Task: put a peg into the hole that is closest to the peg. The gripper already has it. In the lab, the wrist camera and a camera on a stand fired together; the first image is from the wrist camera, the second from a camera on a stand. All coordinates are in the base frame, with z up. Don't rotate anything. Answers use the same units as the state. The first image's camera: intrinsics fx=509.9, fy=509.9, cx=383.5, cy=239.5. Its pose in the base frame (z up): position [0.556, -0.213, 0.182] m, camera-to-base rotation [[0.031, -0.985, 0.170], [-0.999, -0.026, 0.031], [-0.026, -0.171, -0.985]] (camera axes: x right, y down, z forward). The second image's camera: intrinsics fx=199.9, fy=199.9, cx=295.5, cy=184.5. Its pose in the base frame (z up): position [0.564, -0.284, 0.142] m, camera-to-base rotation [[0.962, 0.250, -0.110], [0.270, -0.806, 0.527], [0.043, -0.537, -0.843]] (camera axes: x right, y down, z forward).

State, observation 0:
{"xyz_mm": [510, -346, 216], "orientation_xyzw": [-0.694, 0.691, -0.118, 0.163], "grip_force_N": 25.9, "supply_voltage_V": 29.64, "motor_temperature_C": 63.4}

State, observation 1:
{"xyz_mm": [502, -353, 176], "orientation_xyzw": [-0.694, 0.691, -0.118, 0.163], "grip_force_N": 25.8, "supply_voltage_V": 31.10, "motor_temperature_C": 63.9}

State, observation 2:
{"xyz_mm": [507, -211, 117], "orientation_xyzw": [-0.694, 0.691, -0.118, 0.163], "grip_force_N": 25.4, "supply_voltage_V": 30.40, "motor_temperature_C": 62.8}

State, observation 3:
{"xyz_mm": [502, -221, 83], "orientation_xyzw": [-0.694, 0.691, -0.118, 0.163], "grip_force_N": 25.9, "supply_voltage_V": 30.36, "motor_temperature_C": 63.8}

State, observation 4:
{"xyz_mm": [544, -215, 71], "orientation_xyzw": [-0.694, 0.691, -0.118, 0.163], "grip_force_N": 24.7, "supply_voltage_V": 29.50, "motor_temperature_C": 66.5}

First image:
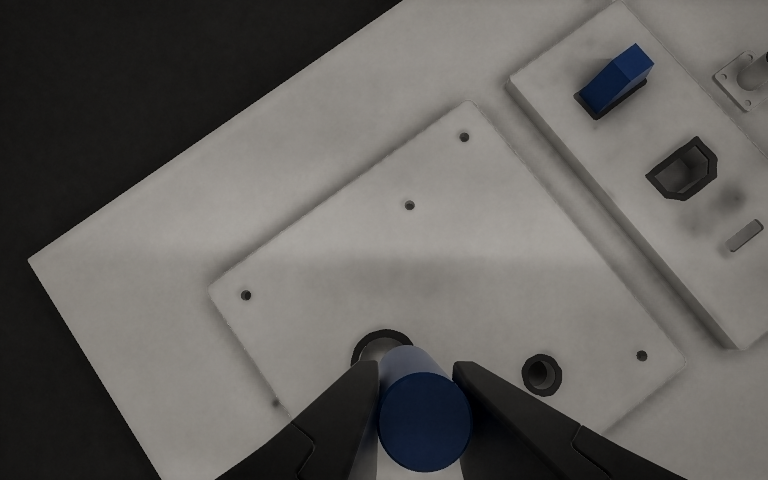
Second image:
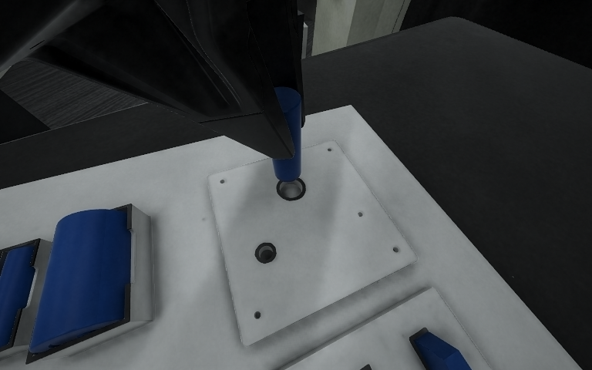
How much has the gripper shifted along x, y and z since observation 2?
[37, -4, -46]

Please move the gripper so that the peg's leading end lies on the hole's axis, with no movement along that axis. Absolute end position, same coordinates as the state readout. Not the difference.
[545, -208, 71]

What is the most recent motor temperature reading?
66.5 C
